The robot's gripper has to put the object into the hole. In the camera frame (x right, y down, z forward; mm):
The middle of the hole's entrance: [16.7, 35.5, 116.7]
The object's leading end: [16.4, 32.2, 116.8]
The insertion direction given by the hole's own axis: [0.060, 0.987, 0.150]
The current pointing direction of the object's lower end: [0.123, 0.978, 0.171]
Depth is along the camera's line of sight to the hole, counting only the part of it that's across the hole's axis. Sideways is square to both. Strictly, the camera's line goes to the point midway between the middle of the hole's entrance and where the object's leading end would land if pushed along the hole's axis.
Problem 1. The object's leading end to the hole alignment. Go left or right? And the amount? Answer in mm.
0.2 mm right
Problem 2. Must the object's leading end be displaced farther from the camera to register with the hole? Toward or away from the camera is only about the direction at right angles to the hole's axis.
no
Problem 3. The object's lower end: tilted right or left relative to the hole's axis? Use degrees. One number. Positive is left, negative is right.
-3
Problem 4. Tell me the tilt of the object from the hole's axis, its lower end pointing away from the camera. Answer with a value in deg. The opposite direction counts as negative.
2
